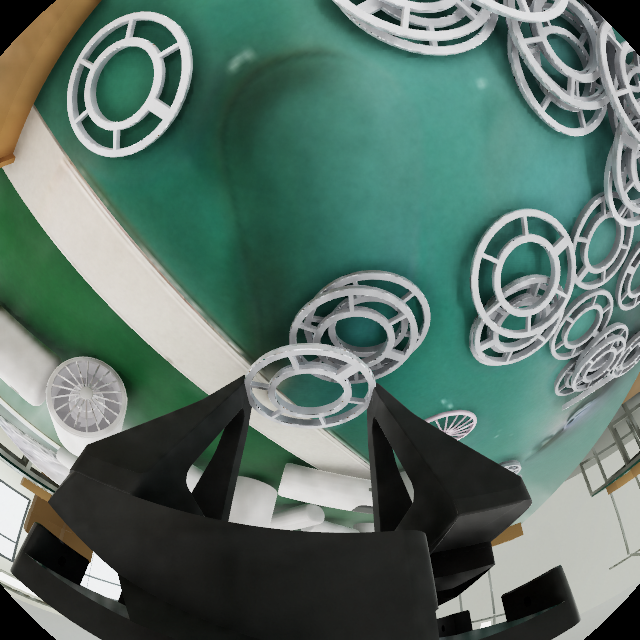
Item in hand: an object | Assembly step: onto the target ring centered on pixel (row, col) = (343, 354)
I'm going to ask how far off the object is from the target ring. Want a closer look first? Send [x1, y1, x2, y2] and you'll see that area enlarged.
[170, 140, 470, 440]
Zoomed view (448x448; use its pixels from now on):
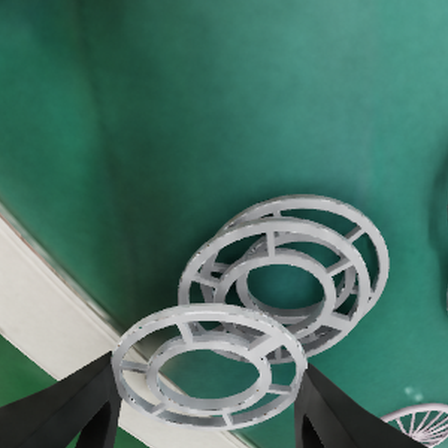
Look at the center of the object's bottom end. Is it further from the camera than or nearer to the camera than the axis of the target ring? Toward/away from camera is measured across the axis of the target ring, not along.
Further
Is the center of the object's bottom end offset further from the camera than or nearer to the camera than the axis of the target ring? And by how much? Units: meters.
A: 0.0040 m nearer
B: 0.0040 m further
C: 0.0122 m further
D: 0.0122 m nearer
C
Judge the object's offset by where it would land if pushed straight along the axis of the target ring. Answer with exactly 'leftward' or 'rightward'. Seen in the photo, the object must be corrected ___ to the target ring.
rightward
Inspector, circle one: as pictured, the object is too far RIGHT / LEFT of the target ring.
Left
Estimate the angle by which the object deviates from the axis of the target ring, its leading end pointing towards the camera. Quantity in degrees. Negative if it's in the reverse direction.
0
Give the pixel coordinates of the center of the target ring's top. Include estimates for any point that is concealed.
(275, 304)
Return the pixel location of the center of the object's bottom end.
(208, 369)
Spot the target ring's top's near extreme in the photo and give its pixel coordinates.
(278, 221)
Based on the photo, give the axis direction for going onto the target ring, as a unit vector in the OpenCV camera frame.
[0.01, -0.63, 0.78]
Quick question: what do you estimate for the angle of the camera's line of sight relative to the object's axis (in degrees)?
52 degrees
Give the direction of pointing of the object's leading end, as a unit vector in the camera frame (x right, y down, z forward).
[-0.02, -0.63, 0.78]
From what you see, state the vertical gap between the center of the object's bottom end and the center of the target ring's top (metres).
0.0121 m
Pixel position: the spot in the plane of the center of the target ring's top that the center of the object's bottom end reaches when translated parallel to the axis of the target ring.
(210, 336)
